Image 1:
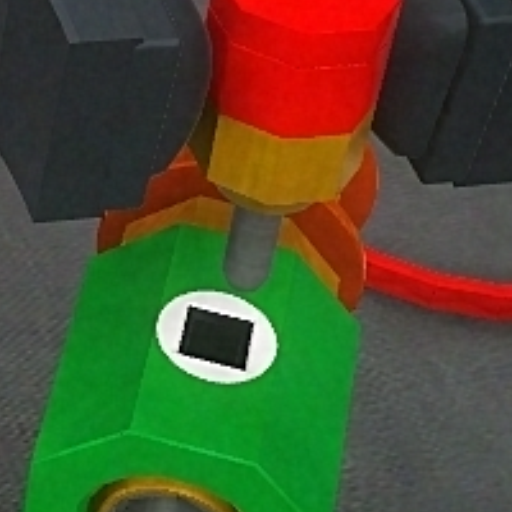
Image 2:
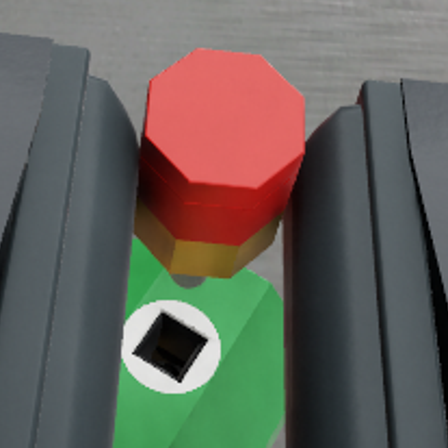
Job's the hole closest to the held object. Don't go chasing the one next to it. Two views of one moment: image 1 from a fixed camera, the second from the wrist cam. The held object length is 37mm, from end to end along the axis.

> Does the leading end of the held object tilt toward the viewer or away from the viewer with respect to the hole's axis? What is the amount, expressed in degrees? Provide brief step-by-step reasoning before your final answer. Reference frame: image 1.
If it were straight, the held object would be seen about 44° from end-on
It's seen about 51° from end-on
Its upper end leans 51 - 44 = 7° away from the viewer, so its leading end points toward the viewer
=> 7° toward
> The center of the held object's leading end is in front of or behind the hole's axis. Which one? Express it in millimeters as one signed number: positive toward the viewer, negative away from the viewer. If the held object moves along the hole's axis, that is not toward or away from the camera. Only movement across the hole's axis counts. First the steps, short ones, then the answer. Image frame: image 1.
Image 1: leading end at [242, 283], hole at [216, 336]
Image 2: leading end at [186, 276], hole at [171, 345]
Let g be the gap along the axis, d the offset away from image 1's camera, and s the offset to the right in image 1
s ≈ 1.1 mm
In image 1 it looks 6.0 mm out along the axis: 0.67 g + 0.74 d = 6.0
In image 2 it looks 8.4 mm out along the axis: 0.5 g - 0.81 d + 0.31 s = 8.4
Solving: g = 11.9 mm, d = -2.6 mm
=> 2.6
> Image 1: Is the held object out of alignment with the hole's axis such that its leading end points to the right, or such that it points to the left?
right
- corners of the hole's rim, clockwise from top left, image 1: [191, 306], [251, 322], [242, 367], [180, 350]
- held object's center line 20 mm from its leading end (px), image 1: [276, 128]
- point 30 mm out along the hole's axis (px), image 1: [271, 138]
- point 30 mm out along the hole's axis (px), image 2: [204, 209]
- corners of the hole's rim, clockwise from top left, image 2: [162, 313], [205, 339], [179, 379], [135, 351]
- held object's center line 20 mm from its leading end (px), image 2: [206, 197]
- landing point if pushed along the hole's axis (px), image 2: [174, 325]
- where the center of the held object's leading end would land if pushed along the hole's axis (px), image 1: [222, 357]
